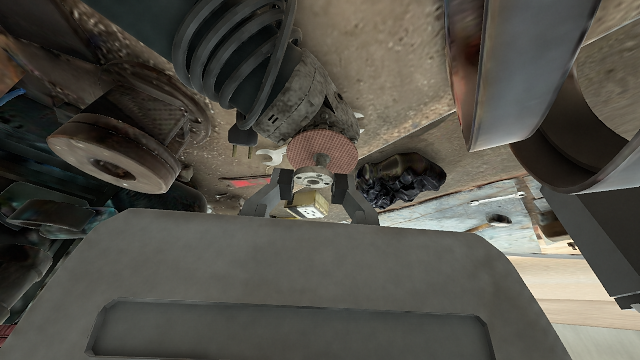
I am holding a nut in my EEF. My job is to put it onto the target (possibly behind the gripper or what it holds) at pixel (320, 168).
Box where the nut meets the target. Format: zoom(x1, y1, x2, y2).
zoom(260, 120, 360, 220)
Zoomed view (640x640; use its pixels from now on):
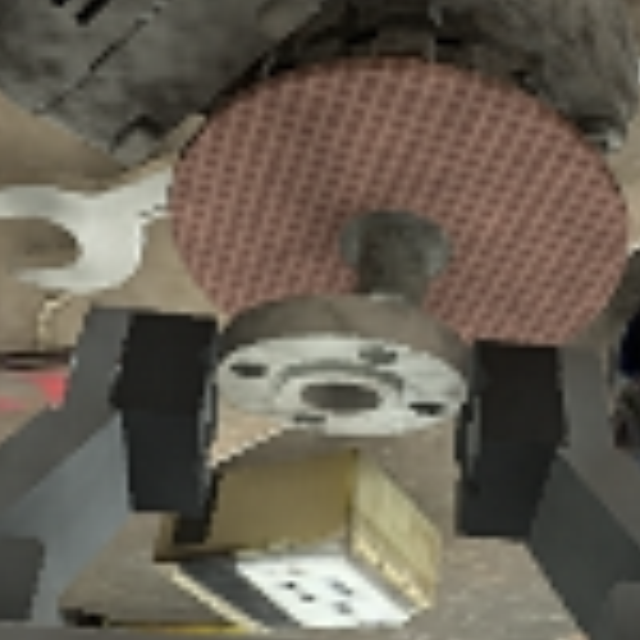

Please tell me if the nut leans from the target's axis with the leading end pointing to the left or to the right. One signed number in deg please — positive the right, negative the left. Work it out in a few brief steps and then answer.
Leading end at (344, 351)
10 mm back along its center line: (338, 429)
If it were straight, that would be at (334, 421)
The difference has a component of 4.7 px to the right
At about 8.62 px/mm, that's 4.7 / 8.62 = 0.5 mm
Its rear end leans asin(0.5 / 10) = 3° that way, so its leading end points to the left
Answer: -3

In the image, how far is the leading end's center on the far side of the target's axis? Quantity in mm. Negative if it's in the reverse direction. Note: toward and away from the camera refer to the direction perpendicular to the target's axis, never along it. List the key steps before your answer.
Leading end at (344, 351), target at (388, 309)
Gap along the axis ≈ 14.8 mm
Pushed straight on, it lands at (357, 258)
Its miss has a component of 47.3 px nearer to the camera
Scale that way ≈ 4.85 px/mm
Offset = 47.3 / 4.85 = 9.8 mm
Answer: -9.8

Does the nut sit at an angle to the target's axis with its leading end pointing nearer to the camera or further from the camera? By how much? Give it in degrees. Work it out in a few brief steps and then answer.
Leading end at (344, 351)
10 mm back along its center line: (338, 429)
If it were straight, that would be at (334, 421)
The difference has a component of 9.3 px further from the camera
At about 4.59 px/mm, that's 9.3 / 4.59 = 2.0 mm
Its rear end leans asin(2.0 / 10) = 12° that way, so its leading end points nearer to the camera
Answer: nearer, 12°
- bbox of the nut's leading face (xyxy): [219, 294, 469, 398]
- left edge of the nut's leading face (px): (219, 341)
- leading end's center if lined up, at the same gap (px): (377, 401)
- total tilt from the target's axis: 12°
